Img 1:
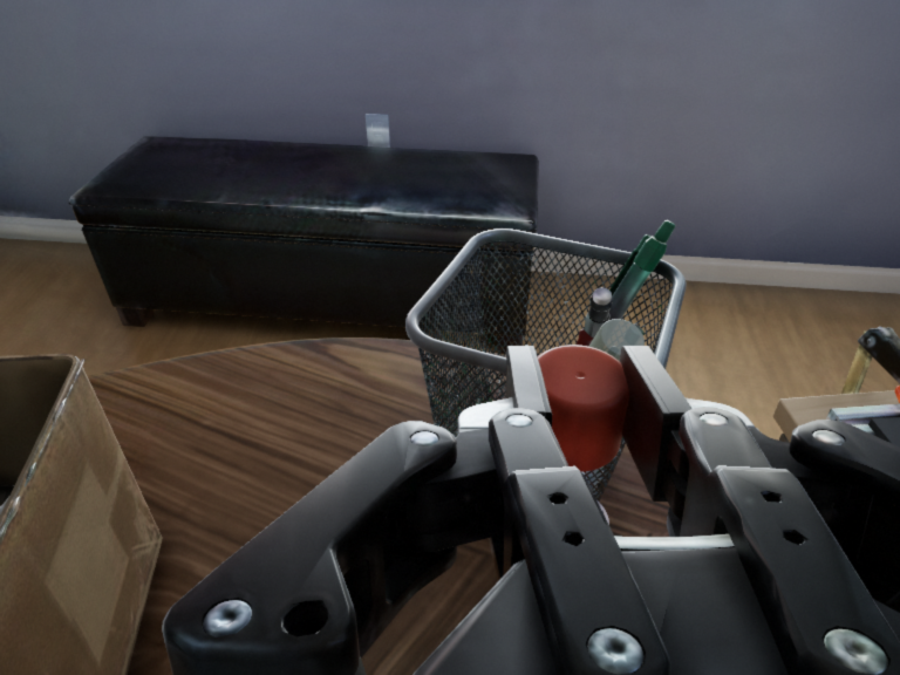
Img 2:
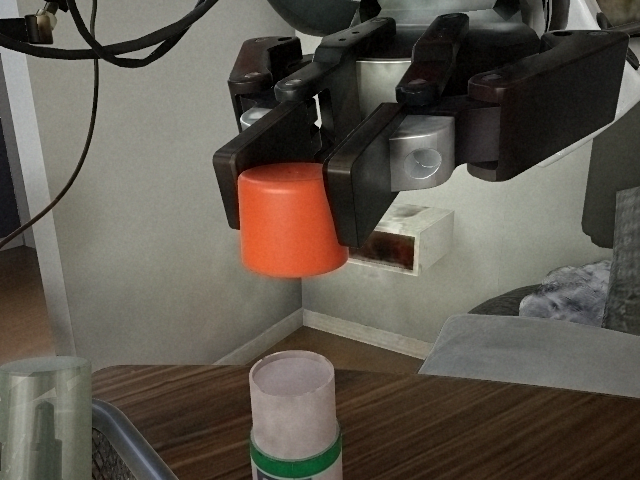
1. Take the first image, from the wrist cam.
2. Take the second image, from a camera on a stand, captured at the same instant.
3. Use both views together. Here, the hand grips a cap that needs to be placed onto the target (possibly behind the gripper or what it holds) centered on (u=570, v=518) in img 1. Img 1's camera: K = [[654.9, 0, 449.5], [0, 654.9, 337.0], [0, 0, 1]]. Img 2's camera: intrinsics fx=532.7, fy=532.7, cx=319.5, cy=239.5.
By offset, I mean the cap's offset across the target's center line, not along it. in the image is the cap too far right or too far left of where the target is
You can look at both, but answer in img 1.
too far left
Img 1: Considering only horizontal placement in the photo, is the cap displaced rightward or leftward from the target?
It's displaced leftward.
